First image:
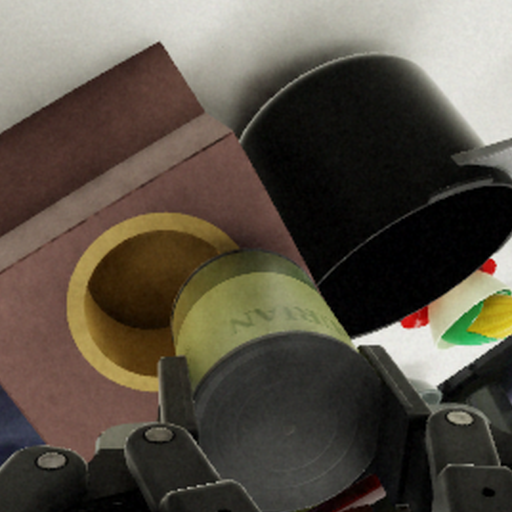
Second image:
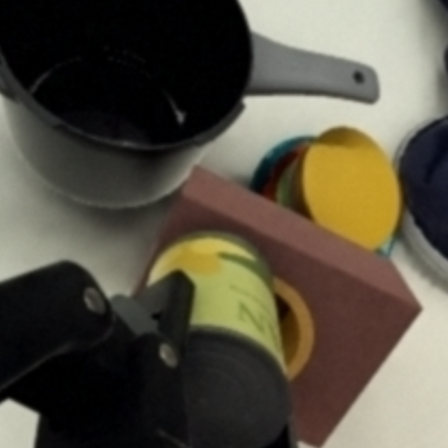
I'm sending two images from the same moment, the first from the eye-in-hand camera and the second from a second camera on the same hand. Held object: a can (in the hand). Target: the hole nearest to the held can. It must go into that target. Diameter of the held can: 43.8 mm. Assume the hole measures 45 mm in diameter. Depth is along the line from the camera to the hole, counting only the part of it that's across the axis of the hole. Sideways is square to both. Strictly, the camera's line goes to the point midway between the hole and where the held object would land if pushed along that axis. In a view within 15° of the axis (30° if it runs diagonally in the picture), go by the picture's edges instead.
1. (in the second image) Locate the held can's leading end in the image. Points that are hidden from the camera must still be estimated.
(210, 289)
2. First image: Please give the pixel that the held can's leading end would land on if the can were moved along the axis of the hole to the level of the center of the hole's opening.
(243, 314)
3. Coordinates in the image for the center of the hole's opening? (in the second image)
(239, 336)
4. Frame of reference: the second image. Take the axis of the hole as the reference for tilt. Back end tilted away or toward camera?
away
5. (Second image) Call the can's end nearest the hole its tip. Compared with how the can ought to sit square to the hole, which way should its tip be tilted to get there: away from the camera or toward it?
Away from the camera
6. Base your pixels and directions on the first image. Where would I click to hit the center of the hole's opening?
(162, 306)
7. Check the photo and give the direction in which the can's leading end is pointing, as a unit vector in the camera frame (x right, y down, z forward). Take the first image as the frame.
[-0.01, -0.33, 0.94]
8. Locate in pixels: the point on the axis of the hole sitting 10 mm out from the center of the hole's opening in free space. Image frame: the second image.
(239, 350)
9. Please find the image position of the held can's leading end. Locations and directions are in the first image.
(247, 321)
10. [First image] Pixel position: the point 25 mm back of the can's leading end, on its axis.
(261, 358)
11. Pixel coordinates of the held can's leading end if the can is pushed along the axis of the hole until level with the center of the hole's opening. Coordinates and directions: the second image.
(211, 283)
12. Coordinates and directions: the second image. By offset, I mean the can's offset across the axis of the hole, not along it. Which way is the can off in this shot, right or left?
It's off to the left.
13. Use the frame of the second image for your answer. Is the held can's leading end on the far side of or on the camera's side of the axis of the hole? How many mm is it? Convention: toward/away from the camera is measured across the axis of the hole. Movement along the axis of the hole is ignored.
20.8 mm to the camera's side
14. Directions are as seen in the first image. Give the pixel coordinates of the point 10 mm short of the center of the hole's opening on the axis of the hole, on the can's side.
(166, 319)
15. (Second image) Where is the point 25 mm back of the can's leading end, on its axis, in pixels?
(207, 327)
